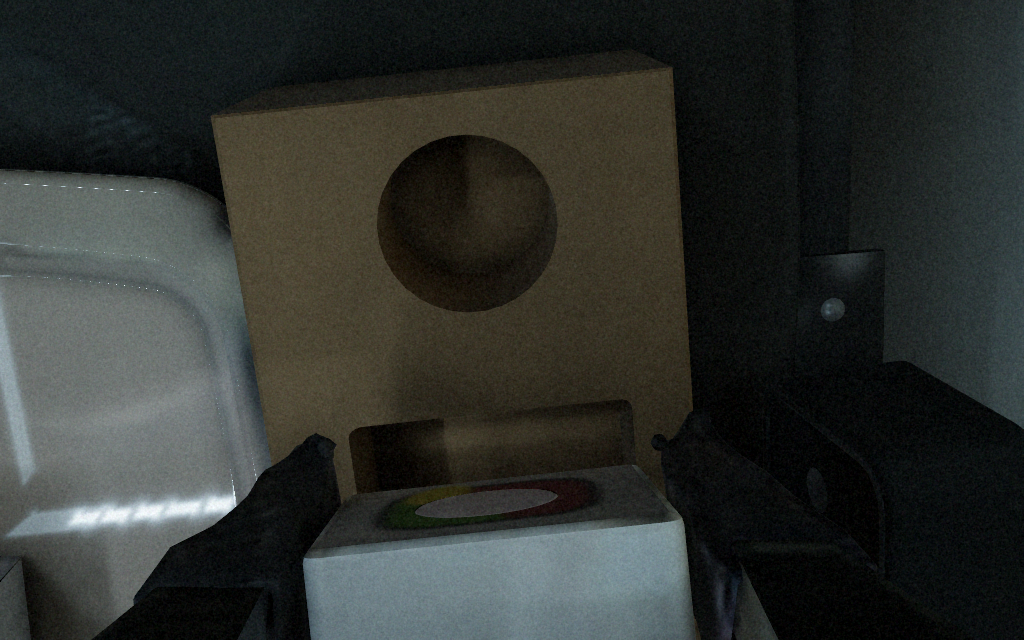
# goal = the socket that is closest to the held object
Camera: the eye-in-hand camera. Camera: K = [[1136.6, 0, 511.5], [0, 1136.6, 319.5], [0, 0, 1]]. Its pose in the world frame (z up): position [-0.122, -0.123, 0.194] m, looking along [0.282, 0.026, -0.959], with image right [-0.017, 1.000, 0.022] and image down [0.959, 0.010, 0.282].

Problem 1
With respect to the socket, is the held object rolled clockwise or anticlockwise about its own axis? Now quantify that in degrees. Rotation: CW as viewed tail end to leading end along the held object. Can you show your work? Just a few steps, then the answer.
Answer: Across its leading end, its midline runs from [353, 575] to [648, 544]
Matched to the socket, that would run from [353, 575] to [648, 544]
So it's rolled about 0°
=> 0°

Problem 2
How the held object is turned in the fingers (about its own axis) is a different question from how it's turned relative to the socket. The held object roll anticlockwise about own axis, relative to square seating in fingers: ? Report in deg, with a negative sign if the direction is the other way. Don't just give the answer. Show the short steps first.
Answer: Across its leading end, its midline runs from [353, 575] to [648, 544]
Square in the fingers, that would run from [352, 567] to [648, 552]
So it's rolled about 3° anticlockwise
=> +3

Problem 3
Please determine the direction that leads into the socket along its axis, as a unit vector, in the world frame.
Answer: [0.00, 0.00, -1.00]

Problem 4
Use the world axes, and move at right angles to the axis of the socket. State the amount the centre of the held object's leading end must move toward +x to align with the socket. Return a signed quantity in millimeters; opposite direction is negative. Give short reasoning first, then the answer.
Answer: Move to the right ≈ -0.1 mm, along [-0.04, 1.00, 0.00]
Move away from the viewer ≈ 0.1 mm, along [1.00, 0.04, 0.00]
x: -0.1 × -0.04 + 0.1 × 1.0 = 0.1 mm
=> +0.1

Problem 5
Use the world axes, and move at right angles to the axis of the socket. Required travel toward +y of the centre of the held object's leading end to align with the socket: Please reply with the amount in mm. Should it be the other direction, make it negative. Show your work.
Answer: Move to the right ≈ -0.1 mm, along [-0.04, 1.00, 0.00]
Move away from the viewer ≈ 0.1 mm, along [1.00, 0.04, 0.00]
y: -0.1 × 1.0 + 0.1 × 0.04 = -0.1 mm
=> -0.1

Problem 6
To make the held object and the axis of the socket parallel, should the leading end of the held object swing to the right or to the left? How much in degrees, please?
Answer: Left, 1°

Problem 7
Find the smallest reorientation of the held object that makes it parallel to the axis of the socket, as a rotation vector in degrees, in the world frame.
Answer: [-1, 15, 0]

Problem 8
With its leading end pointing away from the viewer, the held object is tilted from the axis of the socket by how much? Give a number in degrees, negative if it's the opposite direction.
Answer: +15

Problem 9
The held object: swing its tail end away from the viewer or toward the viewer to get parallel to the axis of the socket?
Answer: Away

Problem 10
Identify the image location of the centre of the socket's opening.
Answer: [497, 491]

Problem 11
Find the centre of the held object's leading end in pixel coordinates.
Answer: [500, 560]

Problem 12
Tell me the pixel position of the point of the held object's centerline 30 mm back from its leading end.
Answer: [499, 628]

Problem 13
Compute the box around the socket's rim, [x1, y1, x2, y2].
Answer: [346, 398, 643, 580]

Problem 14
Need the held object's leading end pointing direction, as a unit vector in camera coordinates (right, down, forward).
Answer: [-0.01, -0.02, 1.00]

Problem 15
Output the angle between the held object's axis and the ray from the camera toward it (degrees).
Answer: 13°

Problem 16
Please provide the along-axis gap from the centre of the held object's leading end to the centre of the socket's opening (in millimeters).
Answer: 20.6 mm

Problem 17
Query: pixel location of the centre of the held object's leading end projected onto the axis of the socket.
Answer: [499, 560]

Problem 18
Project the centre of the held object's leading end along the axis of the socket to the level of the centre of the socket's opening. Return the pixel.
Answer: [498, 490]

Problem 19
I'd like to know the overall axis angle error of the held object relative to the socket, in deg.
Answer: 15°
